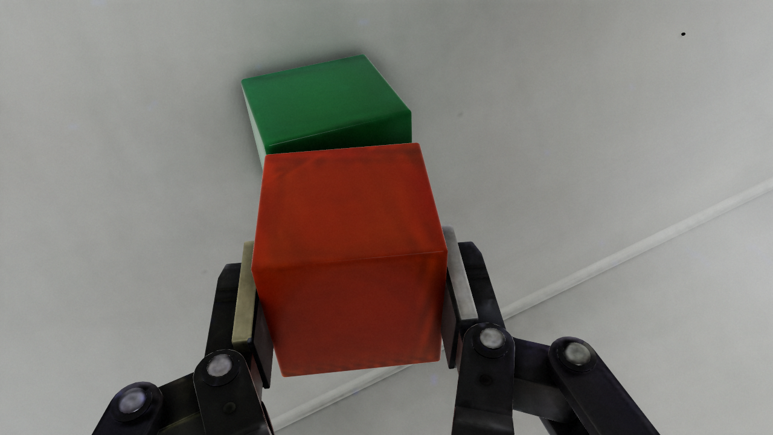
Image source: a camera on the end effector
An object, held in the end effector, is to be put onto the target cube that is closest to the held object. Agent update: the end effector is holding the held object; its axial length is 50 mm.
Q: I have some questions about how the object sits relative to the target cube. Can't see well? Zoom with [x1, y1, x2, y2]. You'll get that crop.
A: [220, 30, 540, 350]
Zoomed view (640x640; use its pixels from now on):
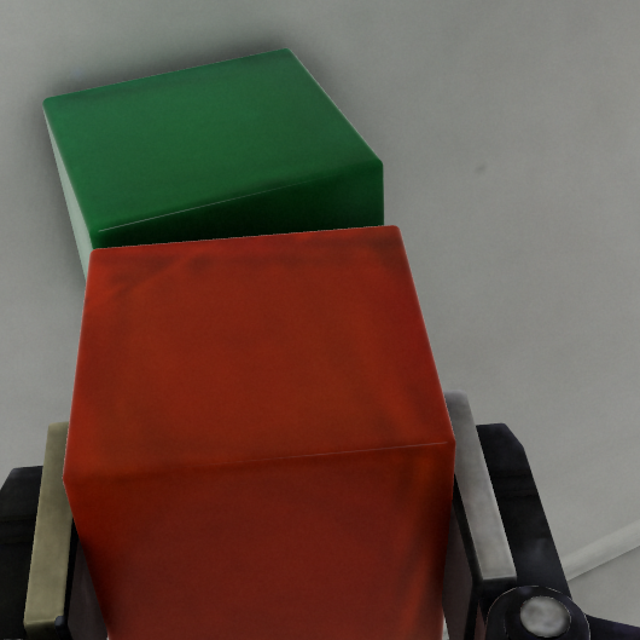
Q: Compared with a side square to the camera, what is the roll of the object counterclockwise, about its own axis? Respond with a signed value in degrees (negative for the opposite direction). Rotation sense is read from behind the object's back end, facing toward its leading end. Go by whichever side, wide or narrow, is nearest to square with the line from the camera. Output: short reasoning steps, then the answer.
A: Across its leading end, its midline runs from (114, 364) to (398, 339)
Square to the camera, that would run from (113, 361) to (398, 341)
So it's rolled about 1° counterclockwise
=> 1
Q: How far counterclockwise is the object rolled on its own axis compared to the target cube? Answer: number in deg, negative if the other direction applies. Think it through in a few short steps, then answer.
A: Across its leading end, its midline runs from (114, 364) to (398, 339)
Matched to the target cube, that would run from (114, 366) to (398, 337)
So it's rolled about 1° clockwise
=> -1
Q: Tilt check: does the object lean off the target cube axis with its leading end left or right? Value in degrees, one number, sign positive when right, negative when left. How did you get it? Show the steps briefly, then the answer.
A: Leading end at (257, 351)
50 mm back along its center line: (273, 584)
If it were straight, that would be at (364, 564)
The difference has a component of 89.0 px left
At about 7.2 px/mm, that's 89.0 / 7.2 = 12.4 mm
Its back end leans asin(12.4 / 50) = 14° that way, so its leading end points right
=> 14
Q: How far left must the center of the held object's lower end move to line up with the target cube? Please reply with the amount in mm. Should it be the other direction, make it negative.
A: -3.0
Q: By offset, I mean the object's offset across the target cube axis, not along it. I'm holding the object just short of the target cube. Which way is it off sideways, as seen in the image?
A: Left.
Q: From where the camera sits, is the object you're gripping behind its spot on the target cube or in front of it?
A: Behind
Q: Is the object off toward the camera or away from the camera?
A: away from the camera
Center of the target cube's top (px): (256, 313)
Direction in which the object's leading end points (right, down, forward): [-0.10, -0.66, 0.75]
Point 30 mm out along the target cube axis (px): (314, 422)
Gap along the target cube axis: 7.4 mm
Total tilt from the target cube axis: 15°
